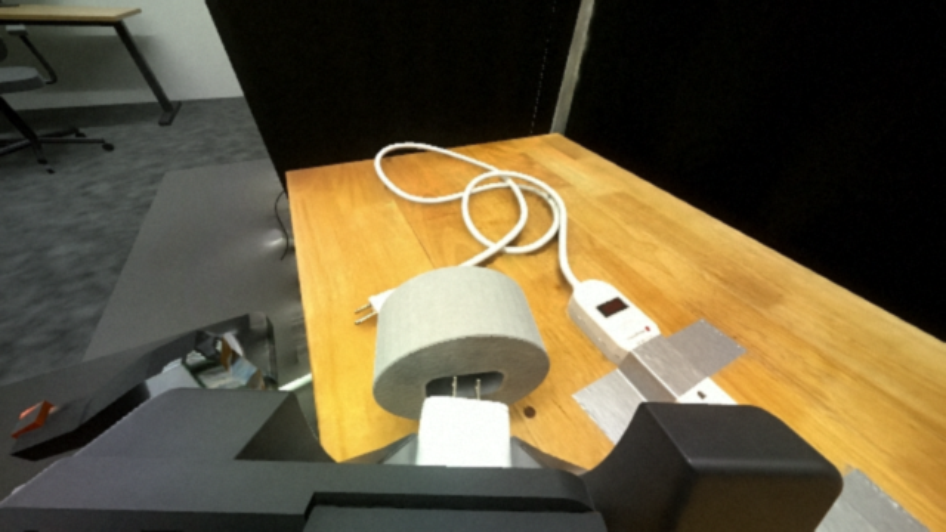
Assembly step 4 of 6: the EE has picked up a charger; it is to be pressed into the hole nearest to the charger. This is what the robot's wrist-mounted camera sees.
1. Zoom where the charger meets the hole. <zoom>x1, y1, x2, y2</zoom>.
<zoom>380, 310, 560, 490</zoom>
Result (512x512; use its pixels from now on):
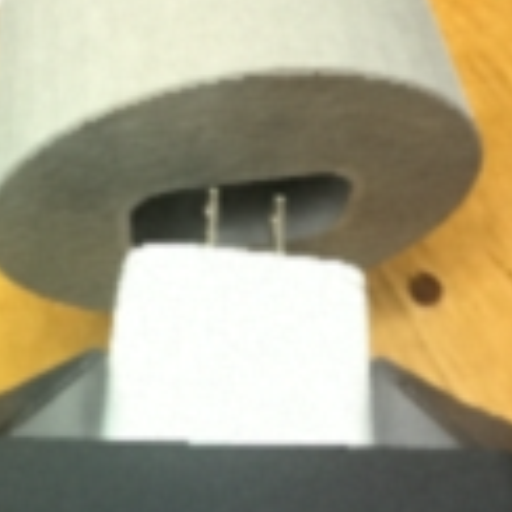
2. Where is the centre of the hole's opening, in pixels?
[241, 215]
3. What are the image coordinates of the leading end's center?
[244, 193]
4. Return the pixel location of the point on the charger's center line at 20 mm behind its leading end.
[240, 303]
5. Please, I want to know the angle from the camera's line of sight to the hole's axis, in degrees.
66°
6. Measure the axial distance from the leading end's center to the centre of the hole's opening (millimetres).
1 mm
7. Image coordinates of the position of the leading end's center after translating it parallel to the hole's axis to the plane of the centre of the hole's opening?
[243, 187]
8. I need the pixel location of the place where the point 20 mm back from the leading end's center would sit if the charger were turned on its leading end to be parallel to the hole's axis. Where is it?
[261, 301]
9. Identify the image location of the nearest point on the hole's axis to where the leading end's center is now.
[242, 222]
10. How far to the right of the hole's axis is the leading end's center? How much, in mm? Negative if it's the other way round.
1
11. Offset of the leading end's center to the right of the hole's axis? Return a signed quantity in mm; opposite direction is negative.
1
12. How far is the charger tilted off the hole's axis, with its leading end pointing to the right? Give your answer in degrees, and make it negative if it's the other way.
11
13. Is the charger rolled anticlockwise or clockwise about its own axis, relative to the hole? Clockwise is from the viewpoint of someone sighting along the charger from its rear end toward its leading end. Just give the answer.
Clockwise
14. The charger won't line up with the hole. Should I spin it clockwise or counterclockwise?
Spin it 8° counterclockwise.
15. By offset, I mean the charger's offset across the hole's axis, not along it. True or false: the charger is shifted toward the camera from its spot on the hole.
True
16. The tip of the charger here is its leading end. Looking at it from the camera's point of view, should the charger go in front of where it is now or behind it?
behind
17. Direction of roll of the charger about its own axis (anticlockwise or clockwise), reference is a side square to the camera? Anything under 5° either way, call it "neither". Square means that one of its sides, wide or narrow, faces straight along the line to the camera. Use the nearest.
Clockwise
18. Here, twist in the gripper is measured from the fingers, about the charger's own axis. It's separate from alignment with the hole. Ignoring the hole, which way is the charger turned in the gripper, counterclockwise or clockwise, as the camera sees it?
It's turned clockwise in the gripper.
